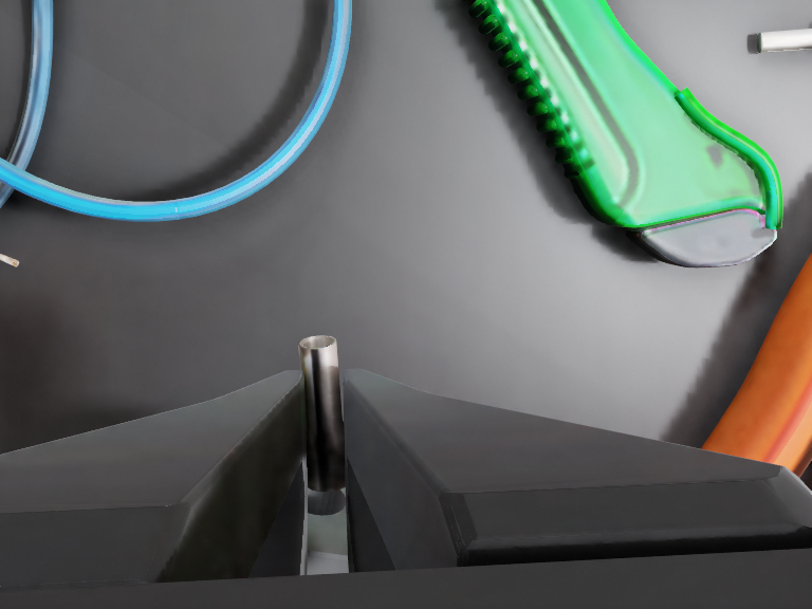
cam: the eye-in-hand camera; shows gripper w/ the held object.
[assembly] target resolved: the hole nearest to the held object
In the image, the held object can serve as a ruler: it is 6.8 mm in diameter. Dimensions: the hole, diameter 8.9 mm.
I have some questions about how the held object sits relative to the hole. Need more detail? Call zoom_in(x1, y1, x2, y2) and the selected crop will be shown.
zoom_in(150, 289, 470, 609)
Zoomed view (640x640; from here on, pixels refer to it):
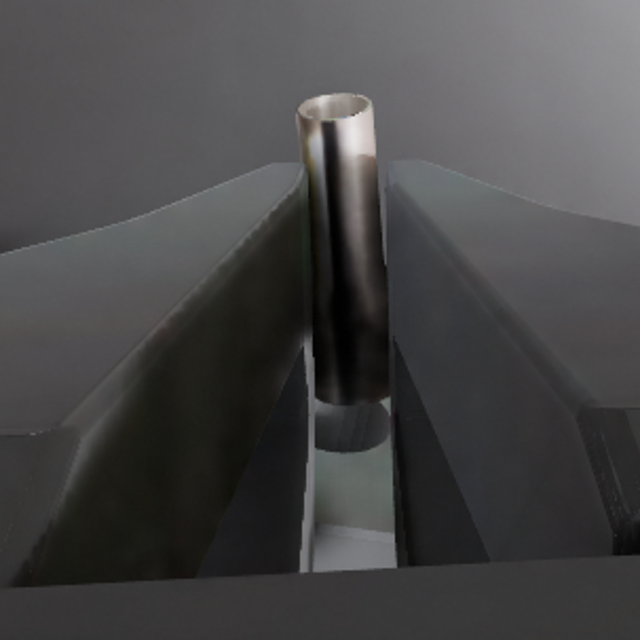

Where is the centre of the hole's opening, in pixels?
[333, 416]

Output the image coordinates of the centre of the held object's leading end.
[356, 380]

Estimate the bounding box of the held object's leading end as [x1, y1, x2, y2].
[307, 355, 405, 406]

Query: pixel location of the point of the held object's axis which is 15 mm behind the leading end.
[340, 184]

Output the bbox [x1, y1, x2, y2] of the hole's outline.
[275, 381, 391, 452]

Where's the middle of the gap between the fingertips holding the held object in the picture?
[349, 251]

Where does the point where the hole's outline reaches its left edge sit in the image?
[275, 403]

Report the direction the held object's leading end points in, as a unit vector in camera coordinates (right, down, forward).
[0.04, 0.95, 0.32]

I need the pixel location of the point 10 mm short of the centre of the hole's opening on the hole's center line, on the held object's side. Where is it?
[358, 303]

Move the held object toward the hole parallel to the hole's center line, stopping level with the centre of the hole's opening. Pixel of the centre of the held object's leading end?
[336, 469]

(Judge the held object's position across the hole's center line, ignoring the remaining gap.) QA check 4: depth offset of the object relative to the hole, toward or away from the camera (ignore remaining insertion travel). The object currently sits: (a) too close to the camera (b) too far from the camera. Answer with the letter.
a

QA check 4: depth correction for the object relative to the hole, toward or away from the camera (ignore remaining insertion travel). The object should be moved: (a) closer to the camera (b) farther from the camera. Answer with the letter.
b

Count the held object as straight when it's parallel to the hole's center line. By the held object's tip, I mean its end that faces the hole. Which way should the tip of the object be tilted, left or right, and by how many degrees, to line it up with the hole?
Left, 15 degrees

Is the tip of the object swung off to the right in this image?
Yes.

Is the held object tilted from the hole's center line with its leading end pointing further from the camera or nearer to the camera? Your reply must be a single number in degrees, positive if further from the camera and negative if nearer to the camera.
-2

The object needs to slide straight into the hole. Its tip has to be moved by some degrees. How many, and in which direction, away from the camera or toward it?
2 degrees, away from the camera.
